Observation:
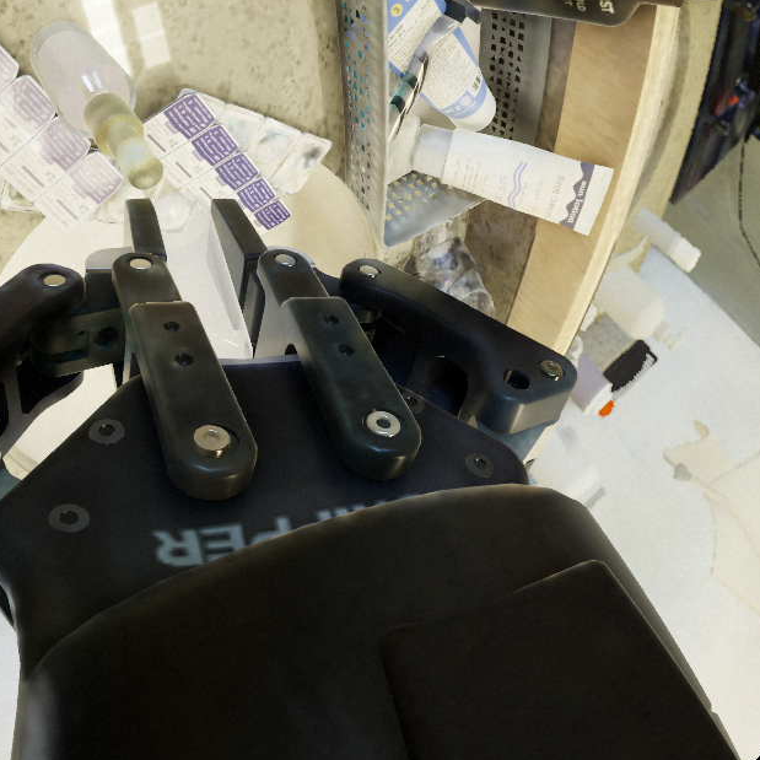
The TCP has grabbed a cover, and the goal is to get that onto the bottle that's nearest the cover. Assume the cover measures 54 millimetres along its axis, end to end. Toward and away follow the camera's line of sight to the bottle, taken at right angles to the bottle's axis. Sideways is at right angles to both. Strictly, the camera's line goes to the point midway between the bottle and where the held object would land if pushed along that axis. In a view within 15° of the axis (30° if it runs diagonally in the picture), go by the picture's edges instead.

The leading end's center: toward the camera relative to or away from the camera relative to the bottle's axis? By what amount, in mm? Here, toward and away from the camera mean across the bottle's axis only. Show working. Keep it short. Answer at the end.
Leading end at [175, 220], bottle at [147, 175]
Gap along the axis ≈ 22.9 mm
Pushed straight on, it lands at [149, 181]
Its miss has a component of 6.1 px away from the camera
Scale that way ≈ 2.48 px/mm
Offset = 6.1 / 2.48 = 2.5 mm
Final answer: 2.5 mm away
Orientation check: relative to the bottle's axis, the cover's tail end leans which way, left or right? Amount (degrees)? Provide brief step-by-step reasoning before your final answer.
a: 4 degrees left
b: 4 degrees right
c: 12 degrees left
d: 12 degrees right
Leading end at [175, 220]
30 mm back along its center line: [193, 291]
If it were straight, that would be at [217, 284]
The difference has a component of 23.6 px left
At about 3.89 px/mm, that's 23.6 / 3.89 = 6.1 mm
Its tail end leans asin(6.1 / 30) = 12° that way, so its leading end points right
Final answer: c
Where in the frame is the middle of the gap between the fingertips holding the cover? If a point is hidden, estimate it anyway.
[178, 230]
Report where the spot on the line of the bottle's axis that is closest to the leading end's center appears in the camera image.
[173, 214]
